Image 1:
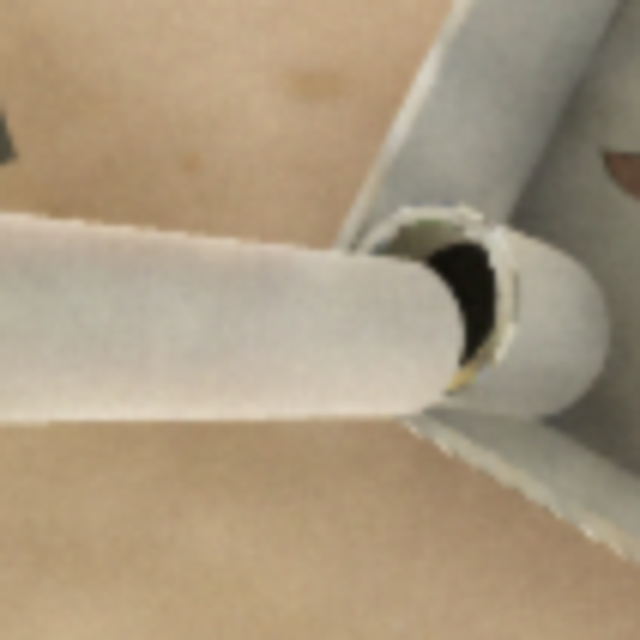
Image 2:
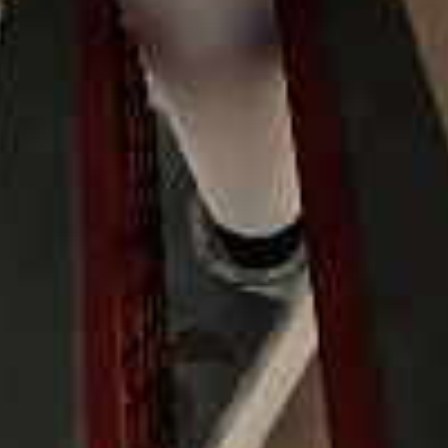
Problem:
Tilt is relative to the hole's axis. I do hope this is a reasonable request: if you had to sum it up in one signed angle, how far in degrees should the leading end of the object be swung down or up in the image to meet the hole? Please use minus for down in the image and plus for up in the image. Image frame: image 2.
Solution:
+4°
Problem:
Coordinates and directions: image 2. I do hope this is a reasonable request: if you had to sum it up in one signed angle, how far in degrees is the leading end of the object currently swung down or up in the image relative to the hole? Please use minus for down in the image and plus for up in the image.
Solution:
-4°
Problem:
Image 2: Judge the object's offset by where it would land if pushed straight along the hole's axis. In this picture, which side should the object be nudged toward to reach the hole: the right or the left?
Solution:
It should be nudged toward the left.
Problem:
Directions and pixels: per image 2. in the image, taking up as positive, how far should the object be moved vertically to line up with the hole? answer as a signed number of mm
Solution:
-3 mm
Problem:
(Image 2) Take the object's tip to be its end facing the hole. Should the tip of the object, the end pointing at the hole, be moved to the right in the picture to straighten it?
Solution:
Yes
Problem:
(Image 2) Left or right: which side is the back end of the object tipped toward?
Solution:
Right
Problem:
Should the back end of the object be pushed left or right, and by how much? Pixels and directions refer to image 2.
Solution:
Left, 9°
